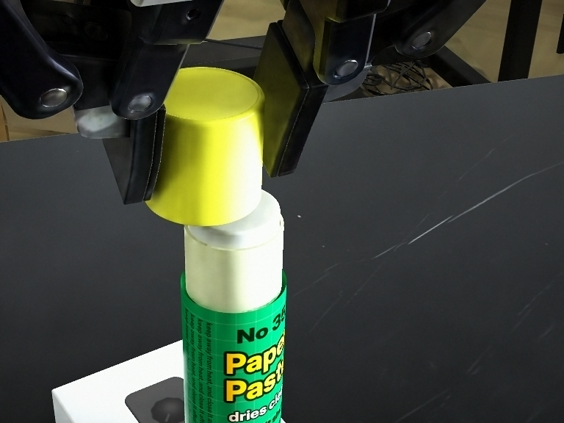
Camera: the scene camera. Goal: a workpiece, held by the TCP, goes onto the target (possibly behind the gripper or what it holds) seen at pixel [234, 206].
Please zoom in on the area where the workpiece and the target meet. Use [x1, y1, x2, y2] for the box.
[60, 30, 370, 340]
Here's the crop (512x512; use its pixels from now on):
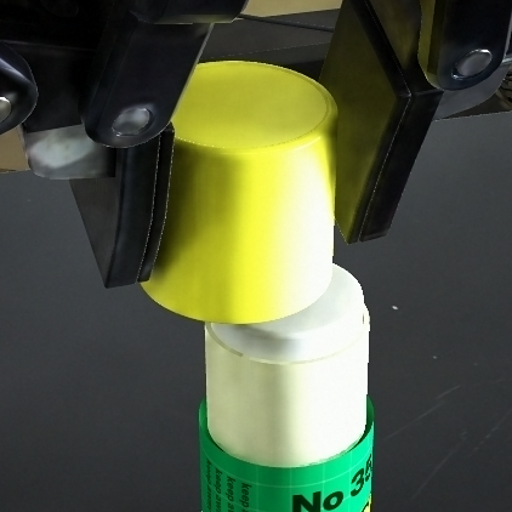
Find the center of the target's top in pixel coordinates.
[287, 291]
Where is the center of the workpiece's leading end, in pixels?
[234, 269]
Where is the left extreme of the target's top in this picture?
[209, 292]
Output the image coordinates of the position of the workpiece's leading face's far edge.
[236, 218]
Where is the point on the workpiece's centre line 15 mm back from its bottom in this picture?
[235, 186]
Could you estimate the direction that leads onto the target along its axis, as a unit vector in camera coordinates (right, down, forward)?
[-0.03, 0.84, 0.54]
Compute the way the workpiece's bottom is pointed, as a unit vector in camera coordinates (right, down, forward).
[-0.05, 0.83, 0.56]
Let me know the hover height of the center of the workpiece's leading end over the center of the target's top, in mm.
8.1 mm
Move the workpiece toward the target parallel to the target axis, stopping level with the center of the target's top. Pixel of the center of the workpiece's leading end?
[235, 312]
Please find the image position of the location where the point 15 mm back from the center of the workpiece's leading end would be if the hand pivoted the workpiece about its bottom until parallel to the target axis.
[233, 185]
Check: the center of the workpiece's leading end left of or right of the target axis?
left
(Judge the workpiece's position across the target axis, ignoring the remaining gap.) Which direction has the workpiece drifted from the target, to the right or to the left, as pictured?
It has drifted to the left.
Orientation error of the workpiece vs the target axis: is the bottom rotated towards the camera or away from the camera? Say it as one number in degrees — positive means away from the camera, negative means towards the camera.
1.2
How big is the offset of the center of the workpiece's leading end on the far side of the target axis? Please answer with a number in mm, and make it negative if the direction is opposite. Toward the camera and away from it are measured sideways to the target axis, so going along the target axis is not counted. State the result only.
-6.0
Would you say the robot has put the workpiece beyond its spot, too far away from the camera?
No
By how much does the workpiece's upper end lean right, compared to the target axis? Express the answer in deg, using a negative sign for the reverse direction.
1.2
